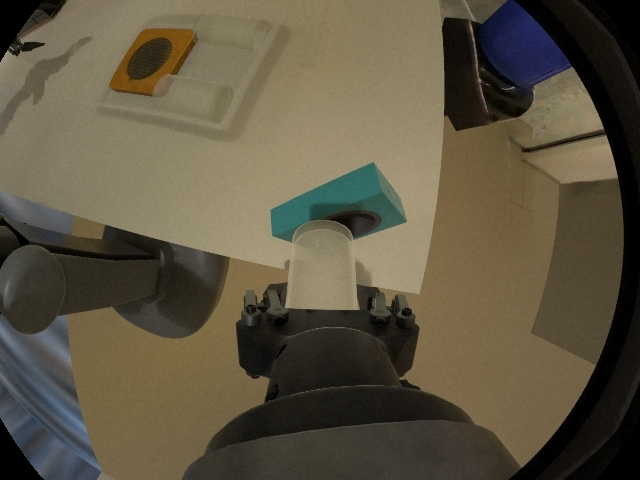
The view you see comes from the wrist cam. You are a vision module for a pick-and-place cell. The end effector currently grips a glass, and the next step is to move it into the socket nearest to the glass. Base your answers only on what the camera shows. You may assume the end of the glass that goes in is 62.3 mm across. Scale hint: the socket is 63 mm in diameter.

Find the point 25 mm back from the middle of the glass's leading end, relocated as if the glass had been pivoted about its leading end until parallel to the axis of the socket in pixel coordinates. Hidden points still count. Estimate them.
(326, 261)
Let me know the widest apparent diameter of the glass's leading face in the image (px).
57
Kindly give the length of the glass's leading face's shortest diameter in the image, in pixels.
35
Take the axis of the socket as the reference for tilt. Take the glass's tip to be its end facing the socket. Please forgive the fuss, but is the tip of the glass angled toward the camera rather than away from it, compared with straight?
No
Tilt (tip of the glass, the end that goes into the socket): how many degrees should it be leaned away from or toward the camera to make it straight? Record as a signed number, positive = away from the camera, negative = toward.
-18°
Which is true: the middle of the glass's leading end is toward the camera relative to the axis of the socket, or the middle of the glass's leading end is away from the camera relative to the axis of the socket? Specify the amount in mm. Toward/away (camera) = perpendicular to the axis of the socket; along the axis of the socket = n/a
Unclear from this view: probably between 14 mm toward and 2 mm toward. I'd look again from closer, or from another side.
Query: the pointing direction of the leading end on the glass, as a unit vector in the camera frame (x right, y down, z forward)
[0.02, -0.79, 0.61]
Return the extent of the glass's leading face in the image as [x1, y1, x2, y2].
[294, 218, 351, 254]
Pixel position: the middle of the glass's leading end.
(323, 238)
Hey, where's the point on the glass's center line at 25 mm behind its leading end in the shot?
(322, 258)
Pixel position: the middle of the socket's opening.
(346, 226)
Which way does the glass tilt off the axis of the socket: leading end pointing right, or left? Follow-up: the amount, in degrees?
7 degrees right
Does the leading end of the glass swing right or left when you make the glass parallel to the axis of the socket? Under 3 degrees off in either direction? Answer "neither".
left
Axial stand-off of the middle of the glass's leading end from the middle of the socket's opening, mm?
10 mm
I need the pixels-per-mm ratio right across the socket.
0.9
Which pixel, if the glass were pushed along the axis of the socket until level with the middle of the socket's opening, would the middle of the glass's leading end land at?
(321, 229)
